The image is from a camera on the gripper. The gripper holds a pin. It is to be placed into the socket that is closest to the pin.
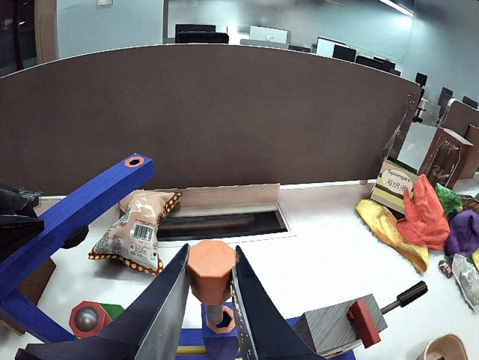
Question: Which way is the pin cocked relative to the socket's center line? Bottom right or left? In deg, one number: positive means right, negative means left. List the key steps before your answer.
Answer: Bottom at [214, 320]
50 mm back along its center line: [212, 281]
If it were straight, that would be at [213, 285]
The difference has a component of 1.0 px left
At about 2.14 px/mm, that's 1.0 / 2.14 = 0.5 mm
Its top leans asin(0.5 / 50) = 1° that way, so its bottom points right
Answer: 1
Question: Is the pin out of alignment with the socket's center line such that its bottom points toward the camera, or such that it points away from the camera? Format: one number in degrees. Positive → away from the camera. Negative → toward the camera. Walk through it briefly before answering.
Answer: If it were straight, the pin would be seen about 20° from end-on
It's seen about 22° from end-on
Its top leans 22 - 20 = 2° away from the camera, so its bottom points toward the camera
Answer: -2
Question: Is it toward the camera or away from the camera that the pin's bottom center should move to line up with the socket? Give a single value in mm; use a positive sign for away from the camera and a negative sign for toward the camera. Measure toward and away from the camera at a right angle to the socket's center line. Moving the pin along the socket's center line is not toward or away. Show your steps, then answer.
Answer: Bottom at [214, 320], socket at [221, 319]
Gap along the axis ≈ 4.0 mm
Pushed straight in, it lands at [214, 322]
Its miss has a component of 3.4 px toward the camera
Scale that way ≈ 1.35 px/mm
Offset = 3.4 / 1.35 = 2.5 mm
Answer: 2.5
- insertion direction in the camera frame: [-0.07, 0.81, 0.58]
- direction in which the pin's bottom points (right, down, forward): [-0.06, 0.83, 0.55]
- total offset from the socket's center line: 4.9 mm
